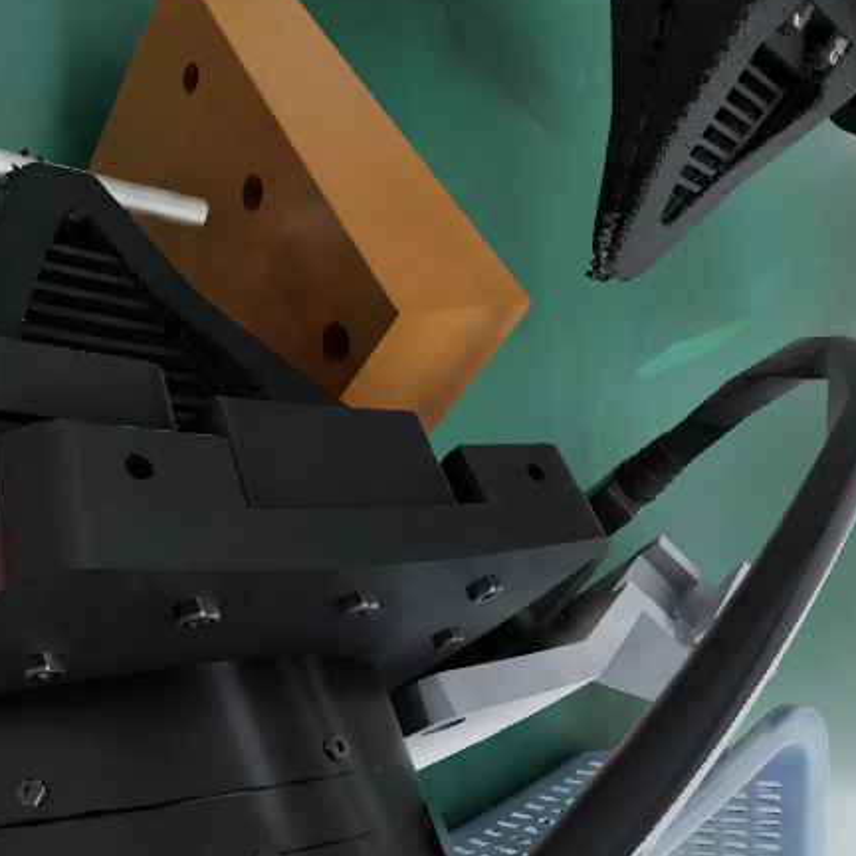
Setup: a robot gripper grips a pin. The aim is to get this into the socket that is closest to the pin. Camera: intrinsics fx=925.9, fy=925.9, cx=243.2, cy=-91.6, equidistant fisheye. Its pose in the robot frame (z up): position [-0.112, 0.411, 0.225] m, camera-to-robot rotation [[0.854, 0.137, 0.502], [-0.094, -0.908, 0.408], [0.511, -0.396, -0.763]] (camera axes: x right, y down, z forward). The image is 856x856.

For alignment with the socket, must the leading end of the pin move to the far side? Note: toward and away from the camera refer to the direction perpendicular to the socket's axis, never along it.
No

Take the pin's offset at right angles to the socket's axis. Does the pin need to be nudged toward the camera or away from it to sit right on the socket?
Toward it

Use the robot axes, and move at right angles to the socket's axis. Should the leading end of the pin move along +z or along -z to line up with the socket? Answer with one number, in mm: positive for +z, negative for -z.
5

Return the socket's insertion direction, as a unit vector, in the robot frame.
[1.00, -0.08, 0.00]

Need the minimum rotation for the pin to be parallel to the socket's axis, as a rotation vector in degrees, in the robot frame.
[0, -2, 7]

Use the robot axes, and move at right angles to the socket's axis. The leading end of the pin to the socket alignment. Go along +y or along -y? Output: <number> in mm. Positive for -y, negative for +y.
-4

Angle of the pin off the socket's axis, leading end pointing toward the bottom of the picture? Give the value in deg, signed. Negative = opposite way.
8

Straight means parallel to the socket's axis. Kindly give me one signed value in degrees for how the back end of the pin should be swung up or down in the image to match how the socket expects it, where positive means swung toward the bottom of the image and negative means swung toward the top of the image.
+8°

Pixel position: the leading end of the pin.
(202, 213)

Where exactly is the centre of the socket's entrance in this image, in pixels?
(252, 192)

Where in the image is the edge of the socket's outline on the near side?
(262, 193)

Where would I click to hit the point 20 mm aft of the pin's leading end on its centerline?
(112, 193)

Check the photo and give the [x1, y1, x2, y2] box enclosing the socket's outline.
[242, 173, 262, 212]

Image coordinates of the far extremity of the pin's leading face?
(194, 213)

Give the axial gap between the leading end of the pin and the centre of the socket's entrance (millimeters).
9

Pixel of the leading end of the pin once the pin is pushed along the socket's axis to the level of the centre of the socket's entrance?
(240, 216)

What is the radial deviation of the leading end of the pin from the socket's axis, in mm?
7
